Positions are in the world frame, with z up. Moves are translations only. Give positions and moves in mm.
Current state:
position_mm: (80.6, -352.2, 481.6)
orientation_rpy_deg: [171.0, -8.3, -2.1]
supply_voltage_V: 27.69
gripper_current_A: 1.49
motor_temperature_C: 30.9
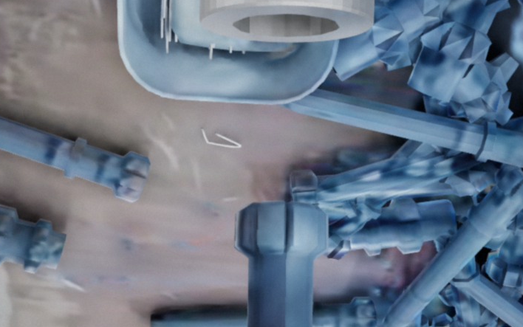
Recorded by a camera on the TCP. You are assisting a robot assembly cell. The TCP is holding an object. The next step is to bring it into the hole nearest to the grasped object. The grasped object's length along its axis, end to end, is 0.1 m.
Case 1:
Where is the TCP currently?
(80.6, -352.2, 481.6)
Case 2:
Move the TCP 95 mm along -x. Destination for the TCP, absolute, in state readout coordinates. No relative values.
(-14.4, -352.2, 481.6)
